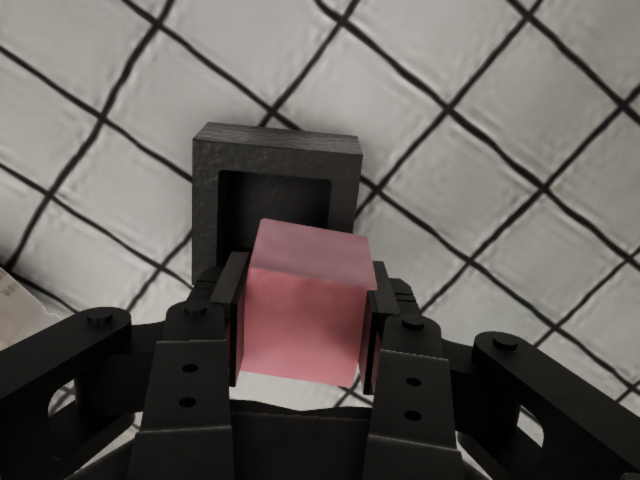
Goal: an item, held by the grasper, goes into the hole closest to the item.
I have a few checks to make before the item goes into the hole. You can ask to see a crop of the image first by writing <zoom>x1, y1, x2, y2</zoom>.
<zoom>80, 80, 400, 400</zoom>
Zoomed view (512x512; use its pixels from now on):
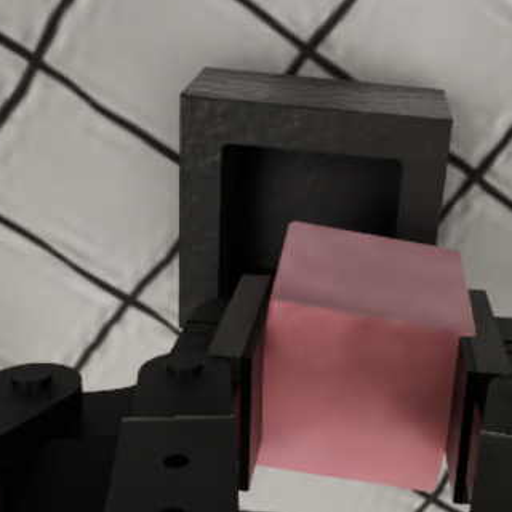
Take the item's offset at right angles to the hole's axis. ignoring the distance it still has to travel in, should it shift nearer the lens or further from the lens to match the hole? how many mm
nearer the lens, 9 mm
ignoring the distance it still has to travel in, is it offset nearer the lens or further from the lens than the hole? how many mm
further from the lens, 9 mm
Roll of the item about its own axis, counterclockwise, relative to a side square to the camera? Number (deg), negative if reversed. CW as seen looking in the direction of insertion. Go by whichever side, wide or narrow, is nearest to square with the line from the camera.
-8
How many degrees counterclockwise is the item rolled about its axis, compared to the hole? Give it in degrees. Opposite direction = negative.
-5
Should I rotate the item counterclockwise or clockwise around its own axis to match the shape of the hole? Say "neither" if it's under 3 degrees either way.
Counterclockwise
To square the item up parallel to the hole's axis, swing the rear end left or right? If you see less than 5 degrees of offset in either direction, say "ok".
ok
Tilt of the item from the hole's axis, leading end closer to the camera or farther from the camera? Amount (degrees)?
Closer, 2 degrees
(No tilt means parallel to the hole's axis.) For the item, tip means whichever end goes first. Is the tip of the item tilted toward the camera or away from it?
toward
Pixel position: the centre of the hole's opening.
(307, 233)
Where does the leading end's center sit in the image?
(361, 307)
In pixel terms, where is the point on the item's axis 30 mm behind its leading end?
(357, 394)
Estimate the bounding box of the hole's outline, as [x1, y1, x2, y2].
[217, 142, 403, 316]
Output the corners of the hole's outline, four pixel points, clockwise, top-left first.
(221, 142), (403, 159), (386, 316), (217, 302)
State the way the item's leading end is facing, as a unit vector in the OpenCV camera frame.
[0.00, -0.42, 0.91]
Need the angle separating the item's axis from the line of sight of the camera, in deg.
28 degrees
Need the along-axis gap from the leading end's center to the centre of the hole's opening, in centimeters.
1.3 cm
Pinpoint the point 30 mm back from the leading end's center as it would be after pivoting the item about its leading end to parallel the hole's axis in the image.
(358, 389)
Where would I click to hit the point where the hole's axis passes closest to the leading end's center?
(302, 259)
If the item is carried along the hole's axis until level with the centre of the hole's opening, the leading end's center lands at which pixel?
(362, 279)
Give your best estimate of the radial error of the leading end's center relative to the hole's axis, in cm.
1.5 cm
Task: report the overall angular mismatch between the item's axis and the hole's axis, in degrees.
2 degrees
